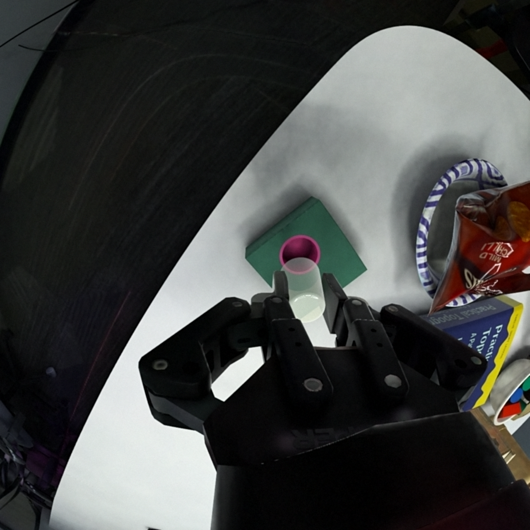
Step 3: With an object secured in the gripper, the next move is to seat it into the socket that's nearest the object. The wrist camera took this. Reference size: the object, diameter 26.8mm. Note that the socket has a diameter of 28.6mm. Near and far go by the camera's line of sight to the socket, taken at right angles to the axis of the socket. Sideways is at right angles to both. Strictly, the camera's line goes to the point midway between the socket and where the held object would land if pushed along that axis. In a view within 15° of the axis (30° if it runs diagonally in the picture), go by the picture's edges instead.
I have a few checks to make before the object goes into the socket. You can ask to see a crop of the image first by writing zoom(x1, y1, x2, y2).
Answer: zoom(230, 240, 340, 350)
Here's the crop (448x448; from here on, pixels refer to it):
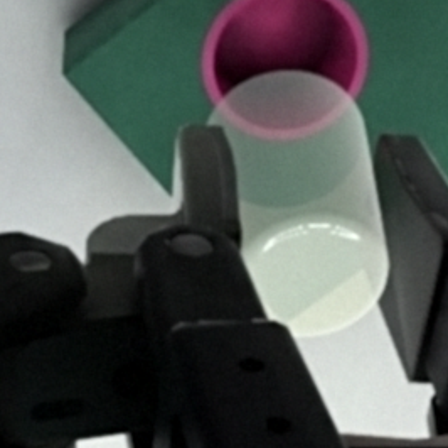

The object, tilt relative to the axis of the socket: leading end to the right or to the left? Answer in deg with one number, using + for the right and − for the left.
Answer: +7.2

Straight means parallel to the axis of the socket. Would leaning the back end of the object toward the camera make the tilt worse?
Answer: No

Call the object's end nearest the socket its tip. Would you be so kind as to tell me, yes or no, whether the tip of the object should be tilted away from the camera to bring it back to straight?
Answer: Yes

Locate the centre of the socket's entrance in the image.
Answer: [286, 61]

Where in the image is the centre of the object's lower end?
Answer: [284, 141]

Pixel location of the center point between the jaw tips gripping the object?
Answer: [292, 185]

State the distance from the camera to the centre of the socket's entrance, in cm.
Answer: 21.5 cm

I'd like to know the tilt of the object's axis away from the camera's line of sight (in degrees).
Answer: 33.6

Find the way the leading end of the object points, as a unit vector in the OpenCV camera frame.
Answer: [0.00, -0.51, 0.86]

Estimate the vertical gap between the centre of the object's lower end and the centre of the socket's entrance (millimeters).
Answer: 36

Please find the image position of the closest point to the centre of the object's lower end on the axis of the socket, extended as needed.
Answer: [323, 130]

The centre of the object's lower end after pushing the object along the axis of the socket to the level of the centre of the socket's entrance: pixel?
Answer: [252, 71]
